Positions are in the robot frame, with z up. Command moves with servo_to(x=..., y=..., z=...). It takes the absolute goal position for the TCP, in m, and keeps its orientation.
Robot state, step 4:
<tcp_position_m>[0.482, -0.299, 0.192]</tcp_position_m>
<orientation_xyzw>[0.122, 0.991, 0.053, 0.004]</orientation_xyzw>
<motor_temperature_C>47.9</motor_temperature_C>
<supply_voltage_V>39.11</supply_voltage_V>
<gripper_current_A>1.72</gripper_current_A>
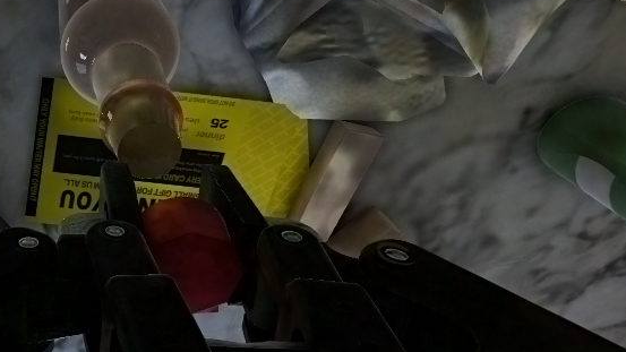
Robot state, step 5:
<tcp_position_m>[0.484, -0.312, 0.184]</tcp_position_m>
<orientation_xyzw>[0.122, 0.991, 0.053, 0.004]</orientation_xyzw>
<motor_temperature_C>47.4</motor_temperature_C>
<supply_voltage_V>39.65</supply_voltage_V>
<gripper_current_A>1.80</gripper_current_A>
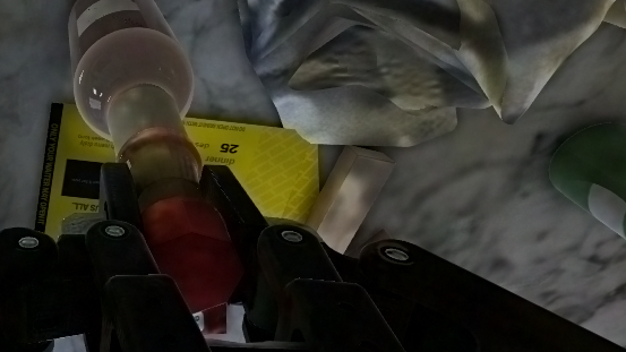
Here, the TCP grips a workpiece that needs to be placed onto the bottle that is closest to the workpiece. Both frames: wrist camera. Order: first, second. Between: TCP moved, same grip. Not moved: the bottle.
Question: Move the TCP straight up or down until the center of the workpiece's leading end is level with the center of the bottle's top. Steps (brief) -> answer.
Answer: Now at [0.484, -0.312, 0.184]
Move by [0.000, 0.000, -0.021]
x: 0.484 + 0.000 = 0.484
y: -0.312 + 0.000 = -0.312
z: 0.184 - 0.021 = 0.163
=> servo_to(x=0.484, y=-0.312, z=0.163)
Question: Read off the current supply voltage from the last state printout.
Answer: 39.65 V
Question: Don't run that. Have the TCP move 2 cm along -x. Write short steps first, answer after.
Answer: Now at [0.484, -0.312, 0.184]
Move by [-0.020, 0.000, 0.000]
x: 0.484 - 0.020 = 0.464
y: -0.312 + 0.000 = -0.312
z: 0.184 + 0.000 = 0.184
=> servo_to(x=0.464, y=-0.312, z=0.184)
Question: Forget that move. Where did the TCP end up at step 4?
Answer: [0.482, -0.299, 0.192]
